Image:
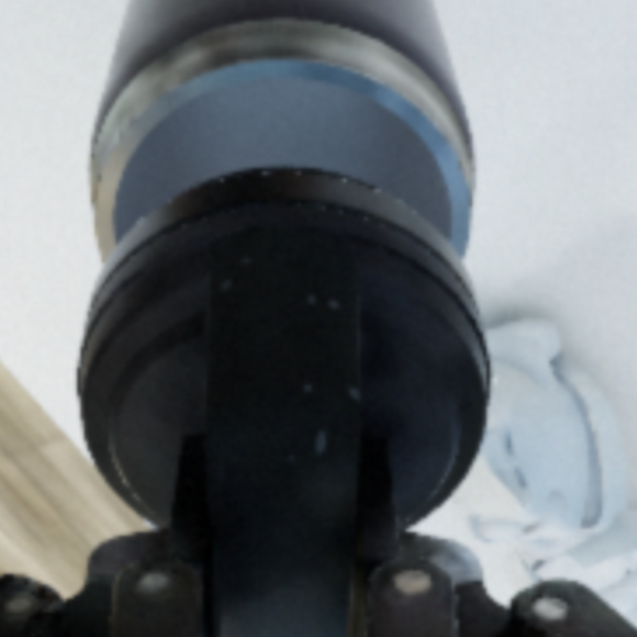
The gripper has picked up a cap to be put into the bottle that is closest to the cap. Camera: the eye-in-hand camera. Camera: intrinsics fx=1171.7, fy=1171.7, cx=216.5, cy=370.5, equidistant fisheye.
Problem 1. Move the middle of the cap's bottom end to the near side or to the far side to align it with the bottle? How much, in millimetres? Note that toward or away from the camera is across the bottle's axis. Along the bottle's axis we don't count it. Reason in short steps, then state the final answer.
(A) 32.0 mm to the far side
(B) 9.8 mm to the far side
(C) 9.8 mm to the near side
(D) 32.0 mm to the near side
Leading end at (284,315), bottle at (282,229)
Gap along the axis ≈ 16.1 mm
Pushed straight in, it lands at (283,268)
Its miss has a component of 38.6 px to the far side
Scale that way ≈ 3.93 px/mm
Offset = 38.6 / 3.93 = 9.8 mm
Answer: C
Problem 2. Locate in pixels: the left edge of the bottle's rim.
(112,231)
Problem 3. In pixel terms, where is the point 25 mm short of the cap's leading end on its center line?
(283,399)
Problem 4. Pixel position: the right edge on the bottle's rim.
(452,230)
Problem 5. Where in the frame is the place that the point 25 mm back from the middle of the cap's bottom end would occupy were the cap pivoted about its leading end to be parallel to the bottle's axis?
(284,399)
